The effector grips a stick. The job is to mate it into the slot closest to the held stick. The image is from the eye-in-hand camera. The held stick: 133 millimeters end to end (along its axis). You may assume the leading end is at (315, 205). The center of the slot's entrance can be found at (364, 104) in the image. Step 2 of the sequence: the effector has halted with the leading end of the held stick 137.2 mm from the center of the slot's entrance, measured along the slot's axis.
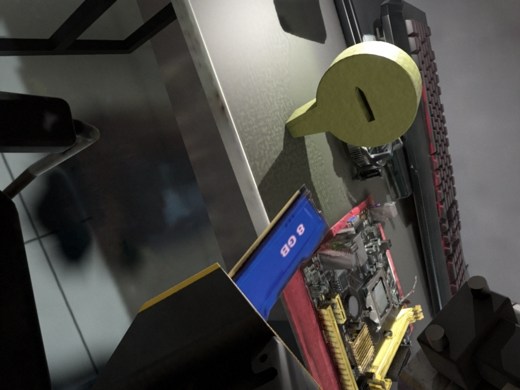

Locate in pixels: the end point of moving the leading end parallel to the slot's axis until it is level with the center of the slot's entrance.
(364, 104)
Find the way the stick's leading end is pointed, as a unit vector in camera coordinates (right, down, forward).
[0.55, -0.60, 0.57]
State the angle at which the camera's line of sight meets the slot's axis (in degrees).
28
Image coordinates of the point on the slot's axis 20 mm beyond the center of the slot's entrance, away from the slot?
(359, 115)
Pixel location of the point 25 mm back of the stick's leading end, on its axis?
(294, 233)
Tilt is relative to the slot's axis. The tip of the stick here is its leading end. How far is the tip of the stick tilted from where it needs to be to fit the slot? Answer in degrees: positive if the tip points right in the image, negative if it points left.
+9°
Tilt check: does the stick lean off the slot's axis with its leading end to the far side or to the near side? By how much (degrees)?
7 deg to the near side
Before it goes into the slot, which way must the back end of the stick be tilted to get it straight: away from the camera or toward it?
The back end must be tilted 7° toward the camera.
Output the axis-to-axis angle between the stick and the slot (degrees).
11
